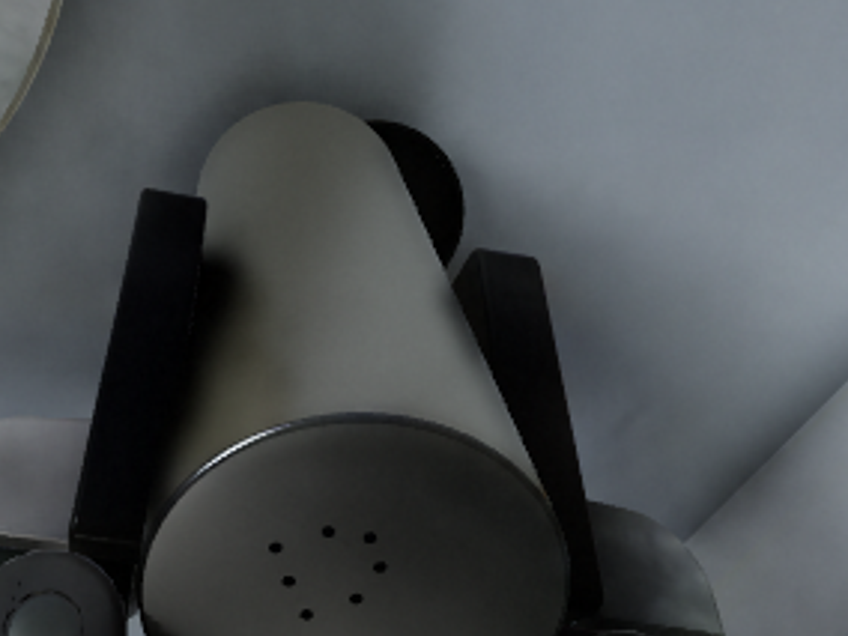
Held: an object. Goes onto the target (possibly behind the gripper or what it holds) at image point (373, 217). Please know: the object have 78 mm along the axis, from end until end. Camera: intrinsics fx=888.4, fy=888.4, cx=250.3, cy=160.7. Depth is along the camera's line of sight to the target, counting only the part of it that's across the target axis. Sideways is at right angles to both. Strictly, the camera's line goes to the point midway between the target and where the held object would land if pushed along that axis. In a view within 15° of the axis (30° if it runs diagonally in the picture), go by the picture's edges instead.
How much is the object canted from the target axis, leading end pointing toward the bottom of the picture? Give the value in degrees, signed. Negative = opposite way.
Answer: -16
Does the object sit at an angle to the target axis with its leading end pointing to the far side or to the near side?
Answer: Far side
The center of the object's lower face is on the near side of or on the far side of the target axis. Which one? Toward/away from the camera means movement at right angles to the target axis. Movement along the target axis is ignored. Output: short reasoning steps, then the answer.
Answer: Leading end at (299, 199), target at (373, 217)
Gap along the axis ≈ 8.4 mm
Pushed straight on, it lands at (286, 191)
Its miss has a component of 88.1 px to the near side
Scale that way ≈ 5.71 px/mm
Offset = 88.1 / 5.71 = 15.4 mm
So: Near side
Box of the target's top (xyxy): [278, 120, 464, 312]
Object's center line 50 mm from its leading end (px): (323, 383)
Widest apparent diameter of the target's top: 196 px
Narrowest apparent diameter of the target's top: 182 px
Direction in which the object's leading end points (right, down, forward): [0.00, -0.33, 0.94]
